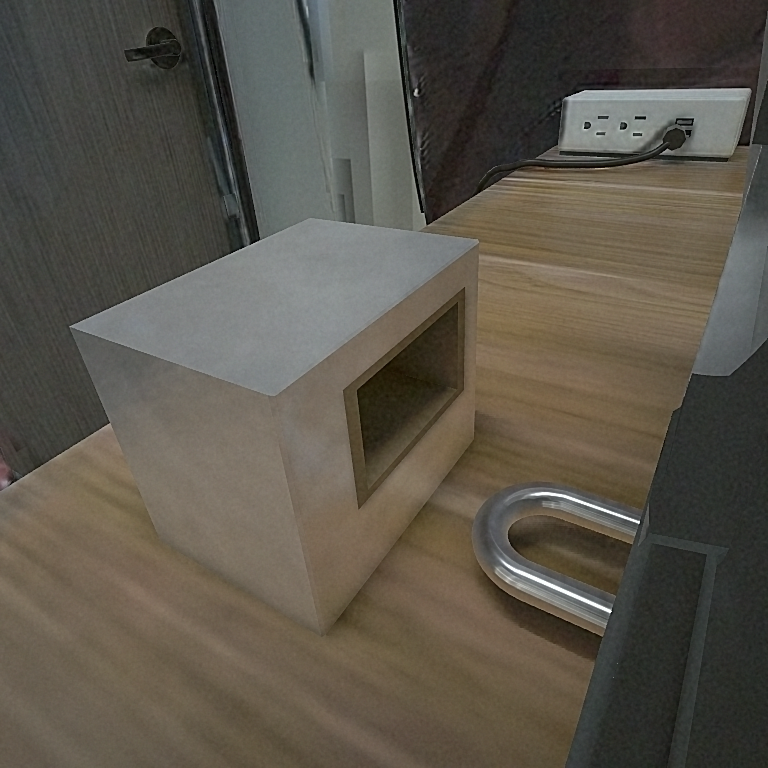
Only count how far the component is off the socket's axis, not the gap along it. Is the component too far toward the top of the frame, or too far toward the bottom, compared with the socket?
Too far toward the bottom
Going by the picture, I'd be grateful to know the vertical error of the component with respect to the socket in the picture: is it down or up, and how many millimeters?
Down, 22.6 mm
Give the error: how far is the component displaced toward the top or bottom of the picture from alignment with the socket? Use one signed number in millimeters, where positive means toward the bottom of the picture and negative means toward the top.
+22.6 mm
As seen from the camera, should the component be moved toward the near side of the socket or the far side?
near
